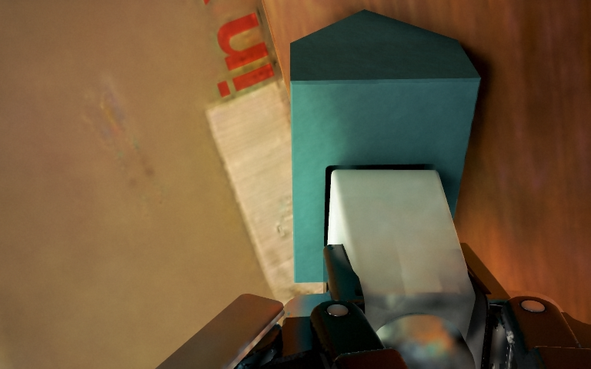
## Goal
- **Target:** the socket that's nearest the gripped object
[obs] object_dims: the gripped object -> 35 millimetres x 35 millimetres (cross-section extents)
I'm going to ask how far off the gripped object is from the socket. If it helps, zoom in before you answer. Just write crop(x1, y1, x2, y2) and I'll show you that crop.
crop(200, 49, 520, 369)
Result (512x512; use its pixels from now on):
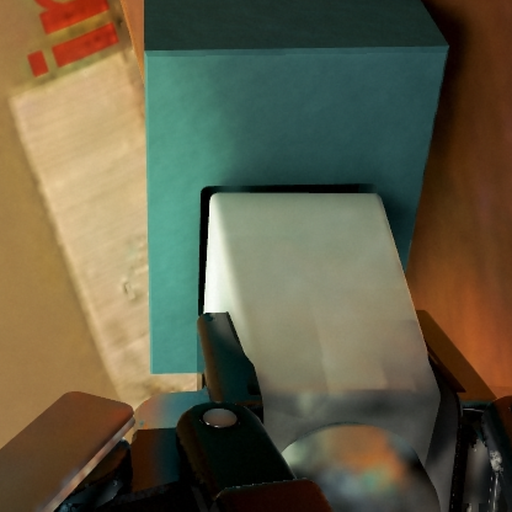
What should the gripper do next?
Swing the gripped object's back end 4 degrees further from the camera, pivoting on its leading end. Shift the gripped object 0.6 mm to the left. Then guide it straight in.
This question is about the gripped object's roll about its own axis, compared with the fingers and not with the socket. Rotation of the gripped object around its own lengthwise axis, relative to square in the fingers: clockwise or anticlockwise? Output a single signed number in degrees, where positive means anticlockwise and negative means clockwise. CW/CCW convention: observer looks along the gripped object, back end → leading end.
-1
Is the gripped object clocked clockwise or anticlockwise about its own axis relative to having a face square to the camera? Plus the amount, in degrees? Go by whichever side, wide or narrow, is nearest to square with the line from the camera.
clockwise, 17 degrees
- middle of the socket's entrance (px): [283, 254]
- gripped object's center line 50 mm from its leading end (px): [330, 429]
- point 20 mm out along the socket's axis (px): [296, 317]
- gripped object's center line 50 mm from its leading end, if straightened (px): [326, 446]
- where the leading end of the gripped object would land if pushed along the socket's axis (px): [286, 253]
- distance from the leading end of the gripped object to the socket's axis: 0.6 mm
